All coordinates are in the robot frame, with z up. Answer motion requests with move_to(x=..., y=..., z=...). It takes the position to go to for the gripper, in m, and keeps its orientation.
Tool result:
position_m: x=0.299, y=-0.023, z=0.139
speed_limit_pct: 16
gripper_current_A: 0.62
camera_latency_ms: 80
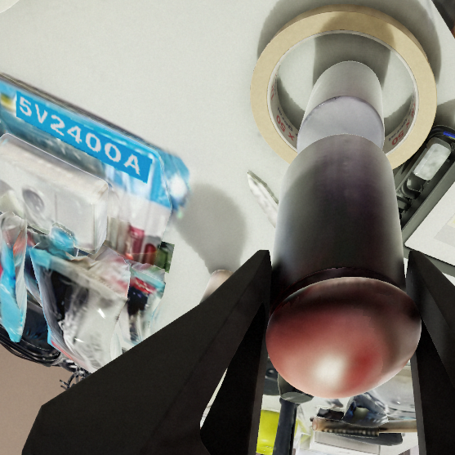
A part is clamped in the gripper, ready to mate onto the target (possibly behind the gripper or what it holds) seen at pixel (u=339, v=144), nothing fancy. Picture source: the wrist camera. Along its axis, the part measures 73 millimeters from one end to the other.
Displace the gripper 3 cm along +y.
move_to(x=0.299, y=0.007, z=0.139)

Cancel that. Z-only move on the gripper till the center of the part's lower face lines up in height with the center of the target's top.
move_to(x=0.299, y=-0.023, z=0.093)

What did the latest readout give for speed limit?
16%
